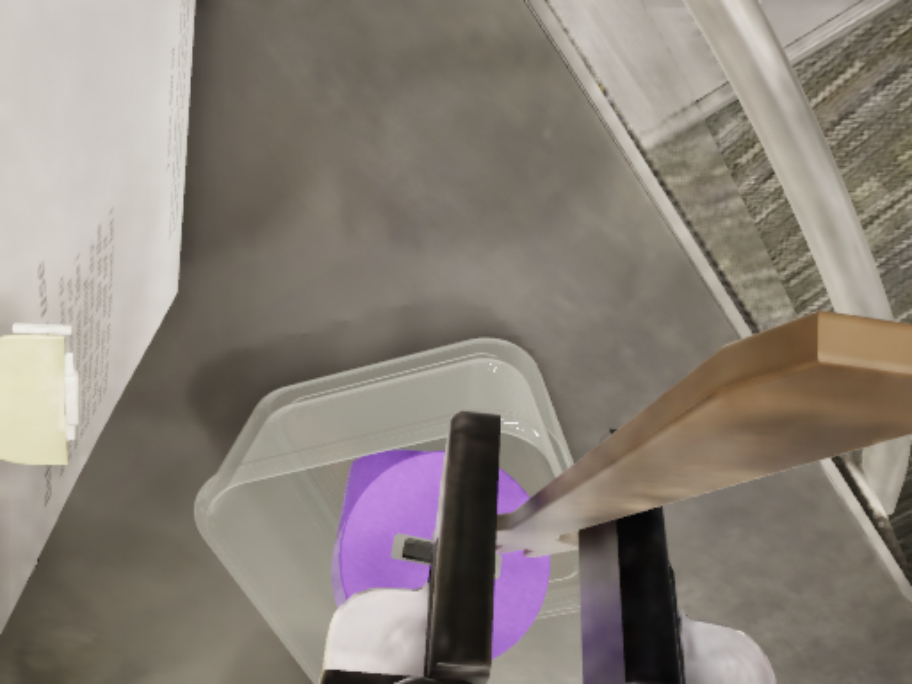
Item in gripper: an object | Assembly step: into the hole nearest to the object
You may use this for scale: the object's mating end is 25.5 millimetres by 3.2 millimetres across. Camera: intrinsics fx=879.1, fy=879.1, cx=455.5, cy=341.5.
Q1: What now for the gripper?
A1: Swing the object's rear end 5° right and 4° up in the image, pivoting on its leading end. Roll it 3° clockwise, as seen from its rear end. Move the object 5.8 mm right and 6.5 mm up in the image. Then push it straight in.

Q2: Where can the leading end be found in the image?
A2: (484, 544)

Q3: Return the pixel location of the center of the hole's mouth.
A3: (447, 555)

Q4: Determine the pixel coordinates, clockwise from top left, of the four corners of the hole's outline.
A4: (405, 537), (492, 554), (489, 574), (401, 557)

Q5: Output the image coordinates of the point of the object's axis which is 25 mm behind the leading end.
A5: (500, 537)

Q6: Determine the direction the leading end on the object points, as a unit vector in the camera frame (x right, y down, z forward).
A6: [-0.10, 0.28, 0.96]

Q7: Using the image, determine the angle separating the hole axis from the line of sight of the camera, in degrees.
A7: 12

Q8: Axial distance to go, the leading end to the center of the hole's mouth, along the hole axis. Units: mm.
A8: Hard to tell when looking along the axis: roughly 76 to 106 mm. A look from the side would help.

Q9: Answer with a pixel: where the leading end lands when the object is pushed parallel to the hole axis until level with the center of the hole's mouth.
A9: (429, 576)
